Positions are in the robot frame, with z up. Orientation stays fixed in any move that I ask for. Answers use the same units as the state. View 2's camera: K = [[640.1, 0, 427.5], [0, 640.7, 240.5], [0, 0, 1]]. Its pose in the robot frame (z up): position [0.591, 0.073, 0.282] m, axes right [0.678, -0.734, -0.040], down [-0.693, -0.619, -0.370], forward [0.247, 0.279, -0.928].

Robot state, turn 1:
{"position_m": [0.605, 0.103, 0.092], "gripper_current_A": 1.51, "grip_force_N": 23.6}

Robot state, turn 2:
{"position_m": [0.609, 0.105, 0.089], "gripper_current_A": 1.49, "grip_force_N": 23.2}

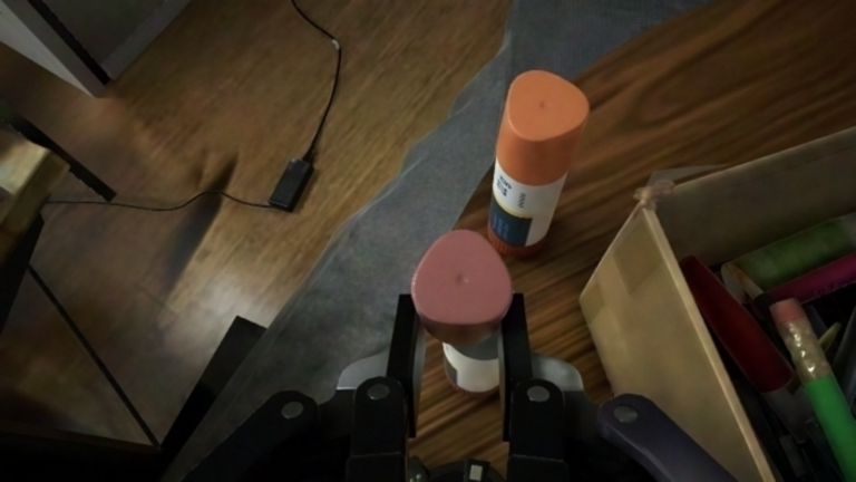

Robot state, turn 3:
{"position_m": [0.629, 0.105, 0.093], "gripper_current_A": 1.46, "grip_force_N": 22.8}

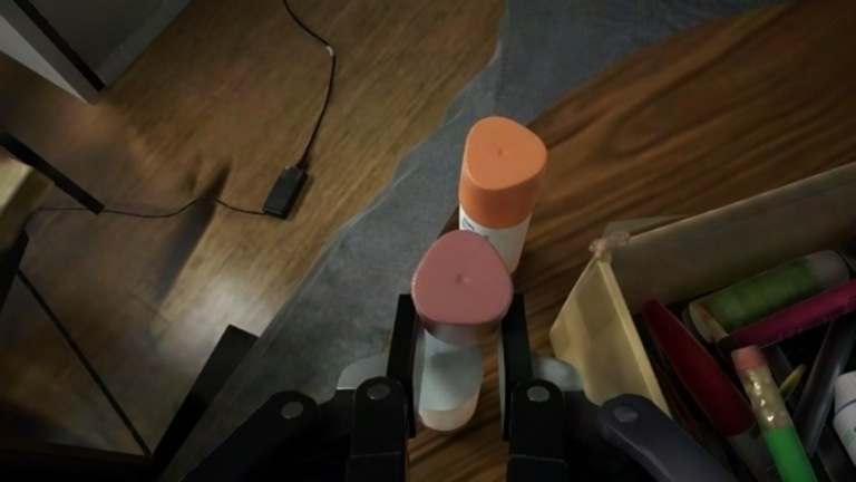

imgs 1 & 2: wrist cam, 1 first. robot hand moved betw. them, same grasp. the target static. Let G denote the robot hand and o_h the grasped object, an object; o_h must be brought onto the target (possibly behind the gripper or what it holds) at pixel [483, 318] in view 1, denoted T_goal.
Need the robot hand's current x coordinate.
0.629 m

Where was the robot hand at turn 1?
[0.605, 0.103, 0.092]
